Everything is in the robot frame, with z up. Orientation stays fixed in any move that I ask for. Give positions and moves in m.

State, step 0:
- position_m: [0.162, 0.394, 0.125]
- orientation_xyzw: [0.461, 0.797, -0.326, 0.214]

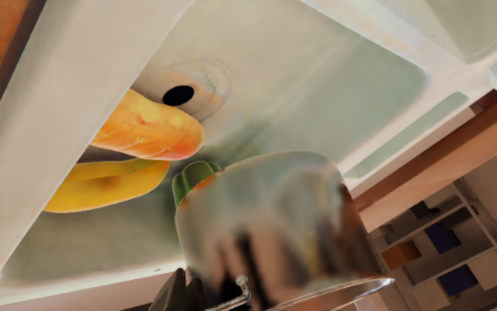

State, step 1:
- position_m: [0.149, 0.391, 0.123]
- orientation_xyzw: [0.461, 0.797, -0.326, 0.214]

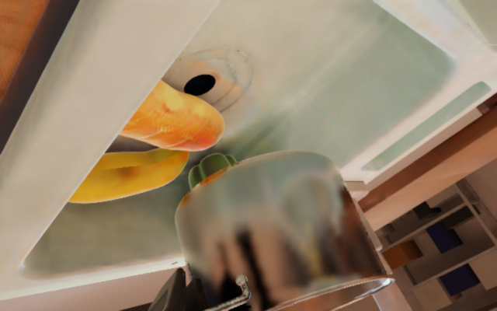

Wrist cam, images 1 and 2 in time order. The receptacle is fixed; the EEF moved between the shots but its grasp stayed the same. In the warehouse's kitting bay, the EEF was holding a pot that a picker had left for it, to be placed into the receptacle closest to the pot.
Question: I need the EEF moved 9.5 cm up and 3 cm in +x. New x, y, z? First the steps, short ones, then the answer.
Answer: Now at [0.149, 0.391, 0.123]
Move by [0.030, 0.000, 0.095]
x: 0.149 + 0.030 = 0.179
y: 0.391 + 0.000 = 0.391
z: 0.123 + 0.095 = 0.218
So: [0.179, 0.391, 0.218]
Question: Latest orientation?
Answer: [0.461, 0.797, -0.326, 0.214]
